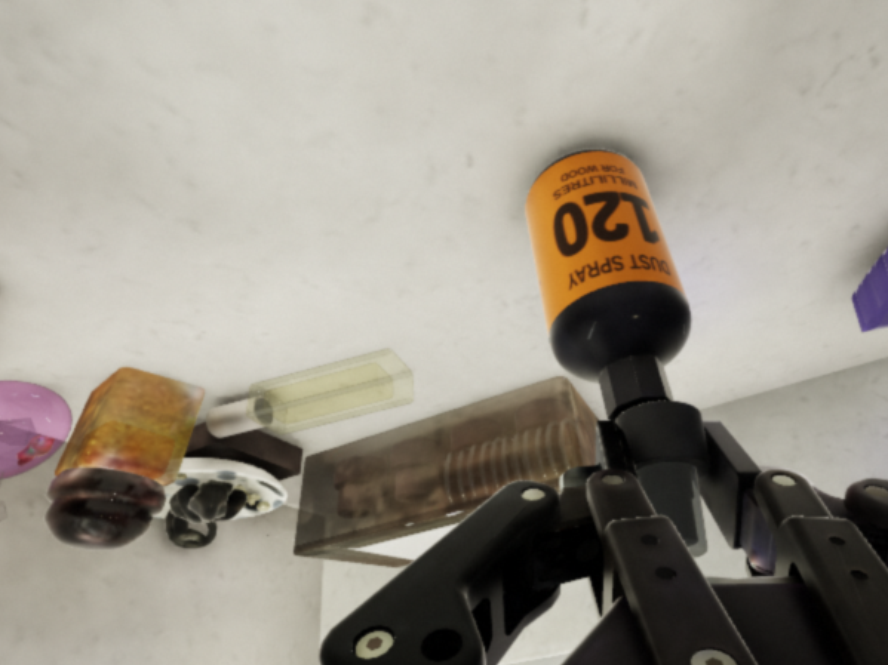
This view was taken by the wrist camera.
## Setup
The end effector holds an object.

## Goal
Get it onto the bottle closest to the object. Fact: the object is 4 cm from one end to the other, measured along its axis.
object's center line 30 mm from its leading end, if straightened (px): (684, 516)
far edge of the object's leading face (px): (661, 436)
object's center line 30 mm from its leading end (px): (671, 517)
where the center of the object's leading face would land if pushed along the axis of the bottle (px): (654, 410)
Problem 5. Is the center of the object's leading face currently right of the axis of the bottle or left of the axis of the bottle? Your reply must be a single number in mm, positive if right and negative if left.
4.1
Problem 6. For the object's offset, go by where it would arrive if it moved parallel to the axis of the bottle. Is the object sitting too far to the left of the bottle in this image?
No
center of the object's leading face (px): (657, 419)
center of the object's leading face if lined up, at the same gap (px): (643, 420)
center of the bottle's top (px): (640, 411)
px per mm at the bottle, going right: 3.3
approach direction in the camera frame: [-0.15, -0.86, 0.48]
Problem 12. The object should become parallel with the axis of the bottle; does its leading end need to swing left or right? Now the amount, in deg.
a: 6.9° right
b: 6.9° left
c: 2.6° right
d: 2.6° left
b
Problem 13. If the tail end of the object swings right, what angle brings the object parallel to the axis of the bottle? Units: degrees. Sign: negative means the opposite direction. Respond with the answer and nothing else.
6.9
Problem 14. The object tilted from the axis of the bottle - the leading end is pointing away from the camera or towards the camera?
away
